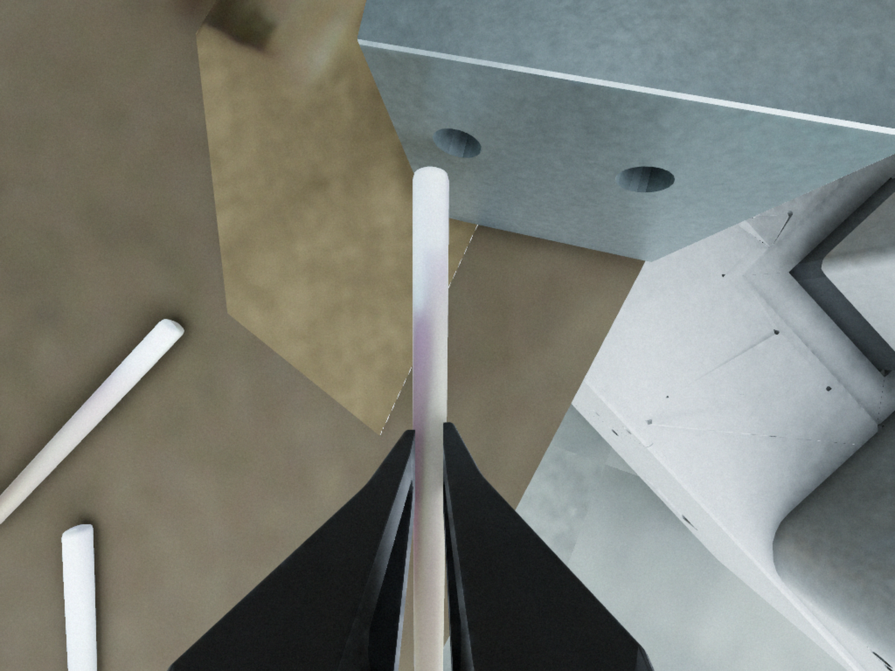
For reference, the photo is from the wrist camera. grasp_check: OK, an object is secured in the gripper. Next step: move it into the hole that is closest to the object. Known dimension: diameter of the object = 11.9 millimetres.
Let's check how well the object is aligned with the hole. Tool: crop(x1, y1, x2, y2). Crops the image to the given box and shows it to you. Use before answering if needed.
crop(310, 70, 530, 290)
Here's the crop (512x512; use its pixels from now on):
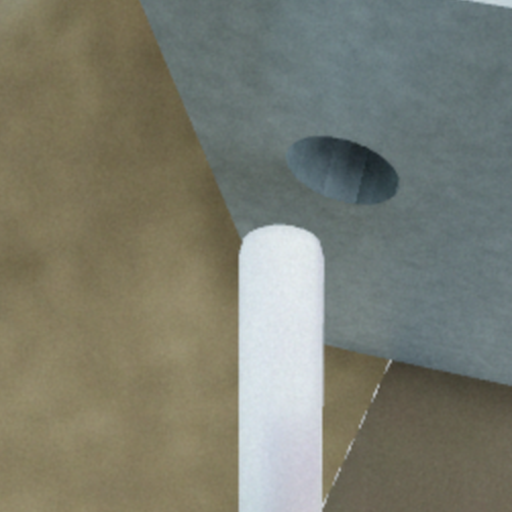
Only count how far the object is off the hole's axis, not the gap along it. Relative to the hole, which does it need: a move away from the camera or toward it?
toward
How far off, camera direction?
2.8 mm too far from the camera.
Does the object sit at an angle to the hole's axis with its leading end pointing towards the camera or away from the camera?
Away
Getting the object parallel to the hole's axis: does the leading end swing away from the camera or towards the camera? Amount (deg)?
Towards, 5°
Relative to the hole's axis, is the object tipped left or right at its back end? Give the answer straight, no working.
Right
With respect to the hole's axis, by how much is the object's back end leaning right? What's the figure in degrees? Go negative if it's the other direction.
13
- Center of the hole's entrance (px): [342, 172]
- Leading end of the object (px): [281, 240]
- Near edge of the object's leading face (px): [284, 218]
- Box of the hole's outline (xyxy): [285, 136, 399, 204]
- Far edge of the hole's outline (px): [334, 199]
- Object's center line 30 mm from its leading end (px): [280, 447]
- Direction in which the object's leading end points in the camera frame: [0.00, -1.00, 0.04]
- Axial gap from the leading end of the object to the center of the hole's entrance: 10.4 mm
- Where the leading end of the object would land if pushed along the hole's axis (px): [299, 169]
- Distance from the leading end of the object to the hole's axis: 6.7 mm
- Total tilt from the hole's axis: 14°
